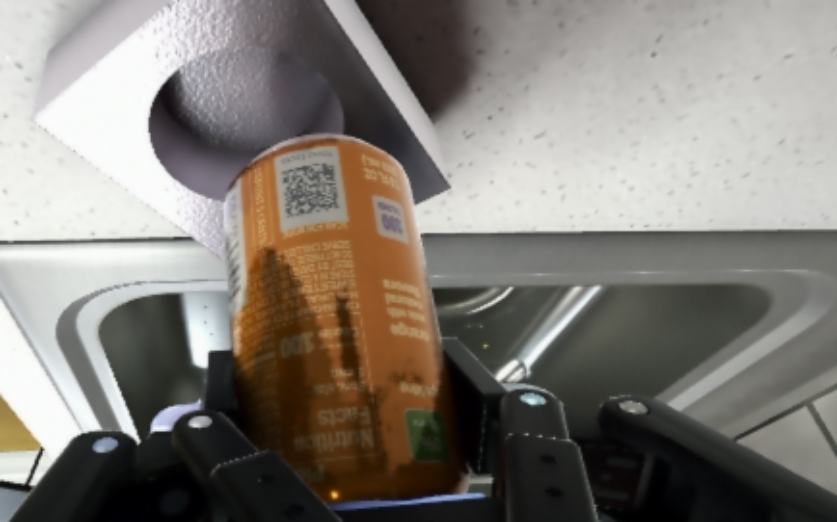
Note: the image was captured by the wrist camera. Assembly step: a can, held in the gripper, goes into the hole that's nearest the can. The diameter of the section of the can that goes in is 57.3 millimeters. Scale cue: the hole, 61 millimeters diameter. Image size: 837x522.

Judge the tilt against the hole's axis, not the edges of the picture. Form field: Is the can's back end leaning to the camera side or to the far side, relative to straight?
The back end leans 9° to the far side.
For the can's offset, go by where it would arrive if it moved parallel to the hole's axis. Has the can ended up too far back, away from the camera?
Yes
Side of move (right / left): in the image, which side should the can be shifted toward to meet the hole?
Left
